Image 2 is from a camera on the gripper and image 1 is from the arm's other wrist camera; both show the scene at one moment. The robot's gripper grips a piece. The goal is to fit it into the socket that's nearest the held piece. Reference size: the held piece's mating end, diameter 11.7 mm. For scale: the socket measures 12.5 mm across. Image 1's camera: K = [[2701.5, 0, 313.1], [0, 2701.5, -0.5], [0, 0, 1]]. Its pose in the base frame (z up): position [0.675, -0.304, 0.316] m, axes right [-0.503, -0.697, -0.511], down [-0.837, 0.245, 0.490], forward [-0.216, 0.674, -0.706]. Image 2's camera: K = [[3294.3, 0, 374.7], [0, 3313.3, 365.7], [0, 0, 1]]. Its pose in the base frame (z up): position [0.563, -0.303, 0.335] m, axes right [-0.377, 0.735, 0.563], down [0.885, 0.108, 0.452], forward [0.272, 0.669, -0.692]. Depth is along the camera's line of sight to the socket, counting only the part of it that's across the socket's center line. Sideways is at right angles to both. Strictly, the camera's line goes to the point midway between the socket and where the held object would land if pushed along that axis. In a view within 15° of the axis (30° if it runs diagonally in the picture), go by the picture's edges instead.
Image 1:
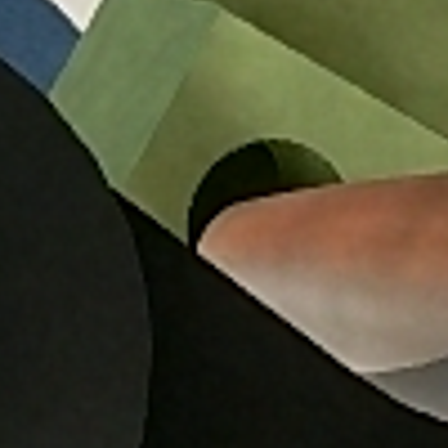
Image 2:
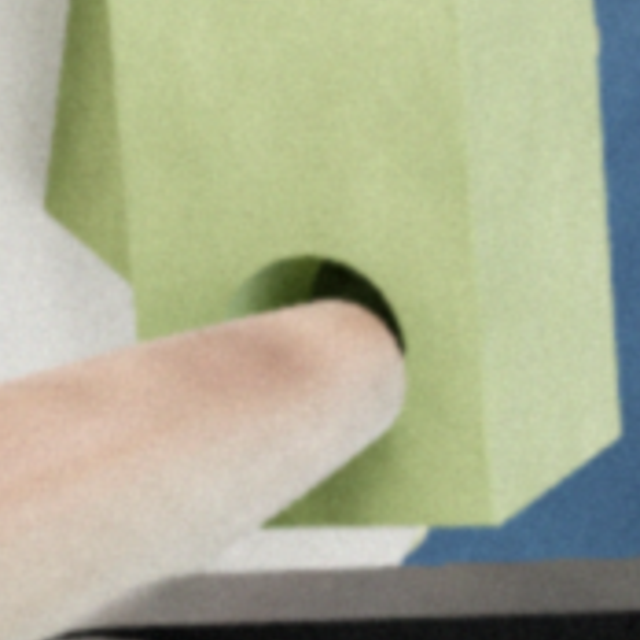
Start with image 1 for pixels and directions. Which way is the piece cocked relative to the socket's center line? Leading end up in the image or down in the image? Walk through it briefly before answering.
Leading end at (250, 264)
20 mm back along its center line: (346, 278)
If it were straight, that would be at (339, 313)
The difference has a component of 34.7 px up in the image
At about 15.65 px/mm, that's 34.7 / 15.65 = 2.2 mm
Its tail end leans asin(2.2 / 20) = 6° that way, so its leading end points down in the image
So: Down
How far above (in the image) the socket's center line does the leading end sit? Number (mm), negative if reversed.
-3.2
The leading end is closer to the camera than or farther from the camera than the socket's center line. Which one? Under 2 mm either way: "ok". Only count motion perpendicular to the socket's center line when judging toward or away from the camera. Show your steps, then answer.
Image 1: leading end at (250, 264), socket at (270, 225)
Image 2: leading end at (347, 369), socket at (310, 354)
Let g be the gap along the axis, d the offset away from image 1's camera, and s the offset downward in image 1
s ≈ 3.2 mm
In image 1 it looks -0.1 mm out along the axis: 0.32 g + 0.95 d - 0.02 s = -0.1
In image 2 it looks -1.7 mm out along the axis: 0.36 g - 0.32 d - 0.88 s = -1.7
Solving: g = 2.4 mm, d = -0.8 mm
So: ok
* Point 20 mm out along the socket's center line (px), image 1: (360, 268)
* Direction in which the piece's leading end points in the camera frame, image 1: [-0.33, 0.05, 0.94]
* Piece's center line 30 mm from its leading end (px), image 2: (116, 475)
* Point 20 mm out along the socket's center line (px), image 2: (196, 407)
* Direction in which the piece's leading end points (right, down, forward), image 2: [0.41, -0.19, 0.89]
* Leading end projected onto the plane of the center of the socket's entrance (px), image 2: (359, 363)
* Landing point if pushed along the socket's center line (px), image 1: (241, 259)
